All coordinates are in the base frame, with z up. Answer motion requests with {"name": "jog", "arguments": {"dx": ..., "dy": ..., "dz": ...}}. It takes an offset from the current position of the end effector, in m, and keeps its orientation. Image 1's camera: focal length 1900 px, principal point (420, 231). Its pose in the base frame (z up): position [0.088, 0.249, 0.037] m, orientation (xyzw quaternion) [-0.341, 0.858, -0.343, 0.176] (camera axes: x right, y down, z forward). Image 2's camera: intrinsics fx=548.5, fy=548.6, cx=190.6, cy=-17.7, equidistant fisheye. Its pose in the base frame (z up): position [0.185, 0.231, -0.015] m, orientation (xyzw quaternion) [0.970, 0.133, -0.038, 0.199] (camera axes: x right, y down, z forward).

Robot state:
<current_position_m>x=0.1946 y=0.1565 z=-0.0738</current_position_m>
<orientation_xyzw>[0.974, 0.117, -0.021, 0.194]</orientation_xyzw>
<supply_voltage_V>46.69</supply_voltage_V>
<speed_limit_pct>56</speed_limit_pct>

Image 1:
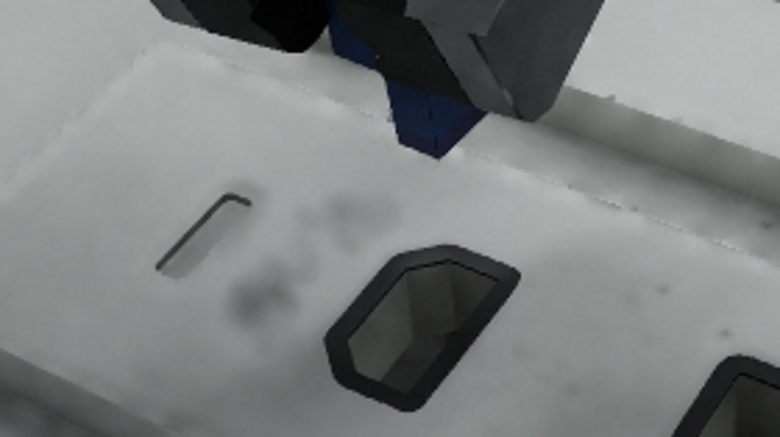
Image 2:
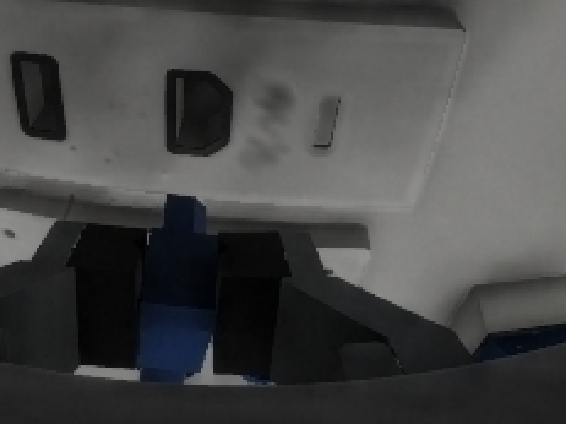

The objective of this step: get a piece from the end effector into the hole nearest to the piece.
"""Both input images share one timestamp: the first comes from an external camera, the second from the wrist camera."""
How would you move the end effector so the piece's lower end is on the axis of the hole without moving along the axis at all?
{"name": "jog", "arguments": {"dx": -0.0024, "dy": 0.0114, "dz": 0.0000}}
